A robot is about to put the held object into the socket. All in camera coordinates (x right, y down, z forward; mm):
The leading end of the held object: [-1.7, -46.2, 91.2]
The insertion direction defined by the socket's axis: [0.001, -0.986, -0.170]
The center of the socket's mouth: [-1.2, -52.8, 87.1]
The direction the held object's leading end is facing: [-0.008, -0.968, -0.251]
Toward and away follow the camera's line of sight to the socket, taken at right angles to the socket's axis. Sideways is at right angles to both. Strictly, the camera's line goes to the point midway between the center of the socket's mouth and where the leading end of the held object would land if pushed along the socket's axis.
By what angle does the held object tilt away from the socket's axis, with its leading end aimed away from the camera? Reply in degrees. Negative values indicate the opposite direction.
-5
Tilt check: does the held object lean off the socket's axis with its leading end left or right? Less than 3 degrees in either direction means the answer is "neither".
neither
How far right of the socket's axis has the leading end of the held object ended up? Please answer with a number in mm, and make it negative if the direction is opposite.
0
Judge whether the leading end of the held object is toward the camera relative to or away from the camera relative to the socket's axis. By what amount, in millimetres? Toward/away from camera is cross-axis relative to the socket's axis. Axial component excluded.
away, 3 mm
